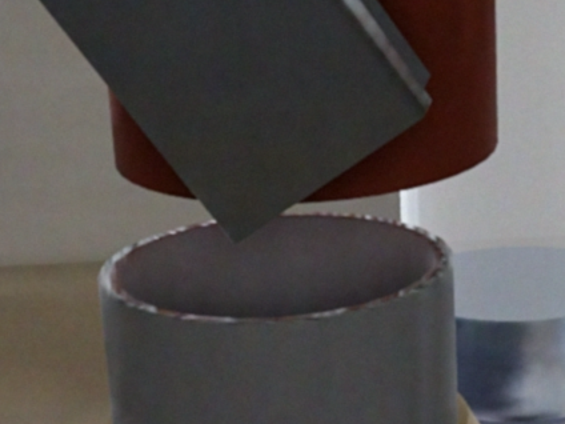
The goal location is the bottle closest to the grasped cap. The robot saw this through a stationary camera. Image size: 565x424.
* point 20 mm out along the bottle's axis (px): (261, 67)
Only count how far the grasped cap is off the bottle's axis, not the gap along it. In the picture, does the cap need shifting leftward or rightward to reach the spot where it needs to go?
It needs shifting leftward.
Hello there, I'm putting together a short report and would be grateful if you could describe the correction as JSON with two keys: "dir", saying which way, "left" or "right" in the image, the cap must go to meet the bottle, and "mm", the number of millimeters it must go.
{"dir": "left", "mm": 3.9}
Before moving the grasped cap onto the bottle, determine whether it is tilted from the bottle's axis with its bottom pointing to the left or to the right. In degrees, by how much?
left, 0.2°
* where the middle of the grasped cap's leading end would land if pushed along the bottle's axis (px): (310, 227)
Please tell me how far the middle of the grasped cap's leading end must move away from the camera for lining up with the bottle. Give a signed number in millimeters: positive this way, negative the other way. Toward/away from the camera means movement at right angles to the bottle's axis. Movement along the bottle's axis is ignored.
-11.3
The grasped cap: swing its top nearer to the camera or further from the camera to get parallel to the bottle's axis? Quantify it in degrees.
further, 0.4°
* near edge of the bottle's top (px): (276, 325)
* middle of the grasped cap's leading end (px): (305, 147)
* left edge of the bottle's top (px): (96, 275)
